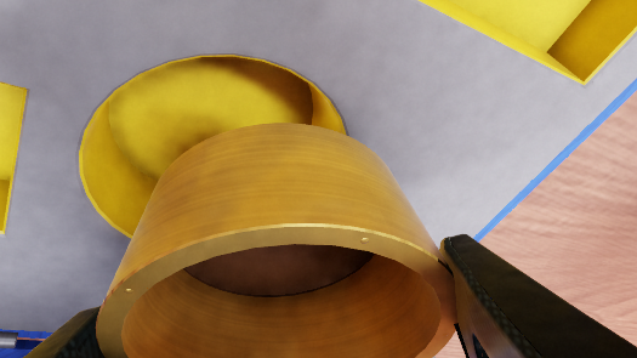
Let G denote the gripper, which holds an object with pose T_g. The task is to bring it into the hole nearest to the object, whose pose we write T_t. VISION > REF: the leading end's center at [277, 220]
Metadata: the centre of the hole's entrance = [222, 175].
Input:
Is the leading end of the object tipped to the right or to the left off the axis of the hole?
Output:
right
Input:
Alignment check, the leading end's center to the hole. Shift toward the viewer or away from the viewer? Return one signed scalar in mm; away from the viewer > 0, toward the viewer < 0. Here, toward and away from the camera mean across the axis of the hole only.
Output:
0
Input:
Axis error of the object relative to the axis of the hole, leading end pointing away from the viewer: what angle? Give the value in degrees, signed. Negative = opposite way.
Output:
-0.1
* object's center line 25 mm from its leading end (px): [285, 335]
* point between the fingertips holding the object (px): [280, 296]
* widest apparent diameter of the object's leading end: 251 px
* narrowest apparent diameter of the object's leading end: 167 px
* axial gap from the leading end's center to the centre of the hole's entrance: 16 mm
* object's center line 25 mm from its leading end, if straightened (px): [302, 332]
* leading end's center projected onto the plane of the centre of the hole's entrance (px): [266, 169]
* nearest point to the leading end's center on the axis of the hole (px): [229, 228]
